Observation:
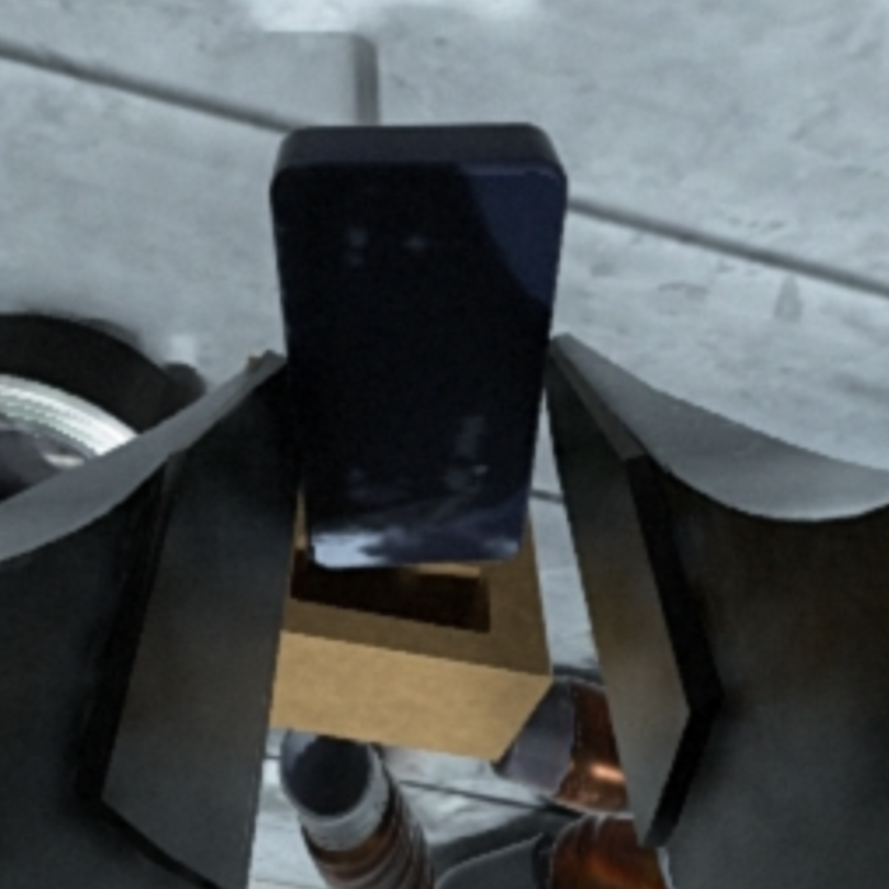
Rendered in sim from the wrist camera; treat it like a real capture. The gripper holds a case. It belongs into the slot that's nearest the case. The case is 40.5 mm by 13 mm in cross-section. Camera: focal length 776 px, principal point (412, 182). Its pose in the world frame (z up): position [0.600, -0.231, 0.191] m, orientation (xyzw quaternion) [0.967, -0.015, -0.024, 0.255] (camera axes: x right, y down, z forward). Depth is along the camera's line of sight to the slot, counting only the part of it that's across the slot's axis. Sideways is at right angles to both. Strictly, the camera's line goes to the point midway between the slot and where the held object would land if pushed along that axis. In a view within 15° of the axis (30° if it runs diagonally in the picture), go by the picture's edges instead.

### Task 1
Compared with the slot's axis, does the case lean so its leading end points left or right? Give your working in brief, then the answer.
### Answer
Leading end at (414, 536)
50 mm back along its center line: (416, 342)
If it were straight, that would be at (498, 349)
The difference has a component of 76.2 px left
At about 6.22 px/mm, that's 76.2 / 6.22 = 12.3 mm
Its rear end leans asin(12.3 / 50) = 14° that way, so its leading end points right
=> Right
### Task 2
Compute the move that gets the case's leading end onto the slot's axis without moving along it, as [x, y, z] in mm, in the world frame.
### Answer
[-0.2, 0.1, 0.2]
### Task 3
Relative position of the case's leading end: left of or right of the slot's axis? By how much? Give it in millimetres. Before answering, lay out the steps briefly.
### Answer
Leading end at (414, 536), slot at (392, 583)
Gap along the axis ≈ 15.5 mm
Pushed straight in, it lands at (394, 582)
Its miss has a component of 0.8 px right
Scale that way ≈ 5.01 px/mm
Offset = 0.8 / 5.01 = 0.2 mm
=> 0.2 mm right
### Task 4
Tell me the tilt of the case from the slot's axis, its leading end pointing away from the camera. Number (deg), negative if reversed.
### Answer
6
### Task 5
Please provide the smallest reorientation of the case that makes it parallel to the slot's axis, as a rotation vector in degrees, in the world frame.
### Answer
[-1, 0, -15]
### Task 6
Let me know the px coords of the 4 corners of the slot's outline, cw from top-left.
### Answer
(298, 534), (487, 570), (491, 635), (287, 598)
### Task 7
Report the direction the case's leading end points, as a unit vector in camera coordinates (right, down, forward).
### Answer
[0.00, 0.86, 0.51]
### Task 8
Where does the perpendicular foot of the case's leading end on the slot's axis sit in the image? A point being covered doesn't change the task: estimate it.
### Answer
(413, 537)
